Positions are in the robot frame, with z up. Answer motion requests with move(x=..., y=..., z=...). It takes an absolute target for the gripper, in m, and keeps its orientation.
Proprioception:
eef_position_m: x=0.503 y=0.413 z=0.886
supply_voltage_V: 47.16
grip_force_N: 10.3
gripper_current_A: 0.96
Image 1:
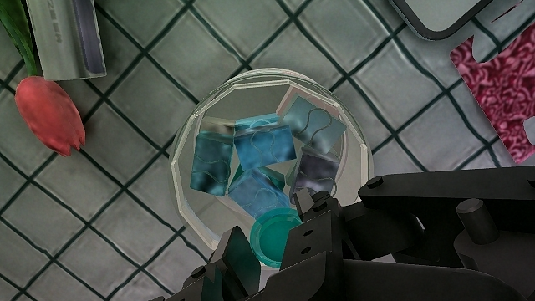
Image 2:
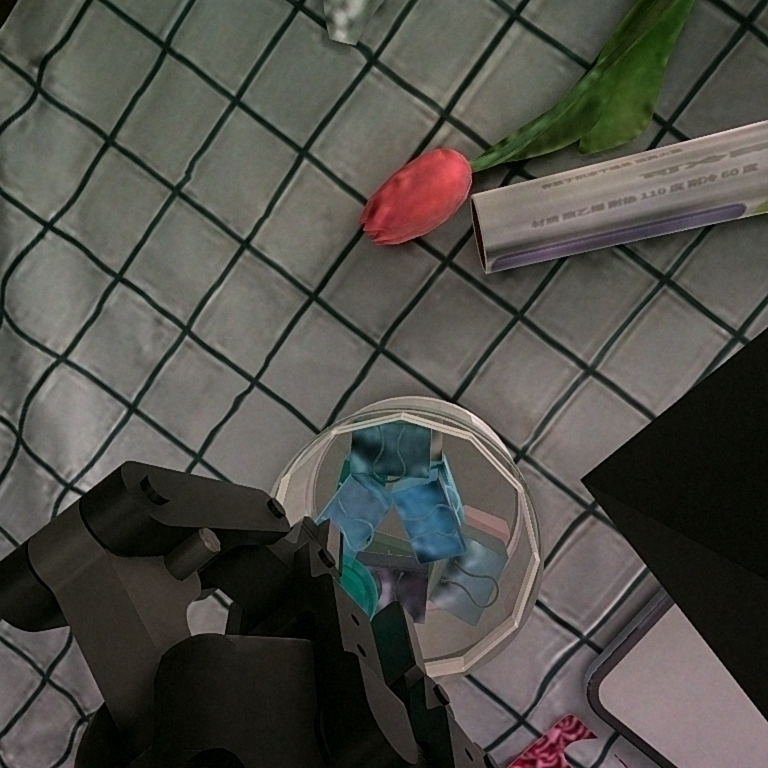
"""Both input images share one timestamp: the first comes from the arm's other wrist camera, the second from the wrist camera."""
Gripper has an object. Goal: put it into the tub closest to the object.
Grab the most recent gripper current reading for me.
0.96 A
